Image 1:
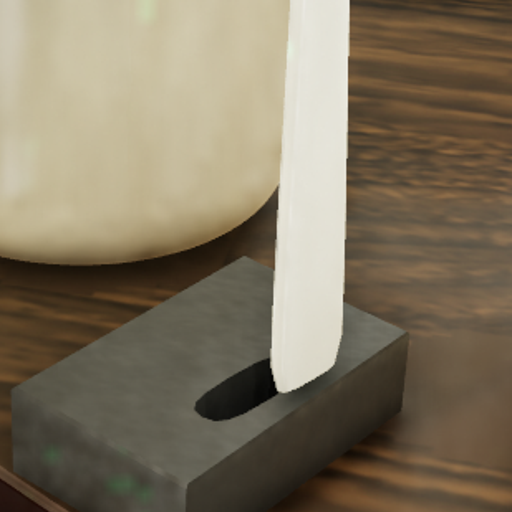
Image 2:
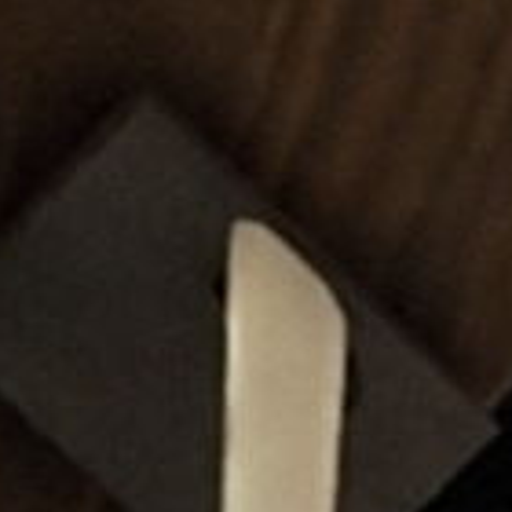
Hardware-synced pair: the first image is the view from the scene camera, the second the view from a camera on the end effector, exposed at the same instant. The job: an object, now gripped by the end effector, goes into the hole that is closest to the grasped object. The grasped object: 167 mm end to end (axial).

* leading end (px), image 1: [306, 376]
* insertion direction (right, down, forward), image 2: [-0.02, -0.19, 0.98]
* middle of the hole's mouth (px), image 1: [250, 387]
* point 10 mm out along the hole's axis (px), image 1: [253, 328]
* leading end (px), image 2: [289, 266]
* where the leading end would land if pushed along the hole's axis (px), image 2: [287, 263]
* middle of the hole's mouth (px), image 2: [289, 338]
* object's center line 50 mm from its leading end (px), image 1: [318, 42]
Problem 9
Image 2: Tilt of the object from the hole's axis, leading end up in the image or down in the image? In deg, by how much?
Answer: up, 1.2°
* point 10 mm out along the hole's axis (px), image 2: [297, 360]
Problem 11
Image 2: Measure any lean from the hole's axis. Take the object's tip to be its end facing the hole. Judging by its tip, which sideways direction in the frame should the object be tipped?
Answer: Left
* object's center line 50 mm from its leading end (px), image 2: [283, 391]
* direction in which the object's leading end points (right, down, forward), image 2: [0.07, -0.21, 0.97]
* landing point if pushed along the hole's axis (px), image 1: [305, 386]
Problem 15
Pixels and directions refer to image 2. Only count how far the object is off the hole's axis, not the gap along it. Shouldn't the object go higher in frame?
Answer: No
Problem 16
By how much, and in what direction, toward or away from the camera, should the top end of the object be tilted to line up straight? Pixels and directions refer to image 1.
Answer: 5.3° toward the camera
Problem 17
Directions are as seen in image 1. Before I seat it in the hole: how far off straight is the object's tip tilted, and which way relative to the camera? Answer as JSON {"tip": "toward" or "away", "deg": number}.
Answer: {"tip": "toward", "deg": 5.3}
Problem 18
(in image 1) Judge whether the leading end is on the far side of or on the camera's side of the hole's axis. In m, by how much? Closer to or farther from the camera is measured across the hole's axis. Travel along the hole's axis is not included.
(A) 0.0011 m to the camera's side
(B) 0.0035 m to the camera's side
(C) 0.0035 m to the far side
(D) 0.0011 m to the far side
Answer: D
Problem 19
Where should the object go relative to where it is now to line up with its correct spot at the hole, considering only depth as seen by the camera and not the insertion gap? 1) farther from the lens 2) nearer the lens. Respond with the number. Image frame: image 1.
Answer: 2
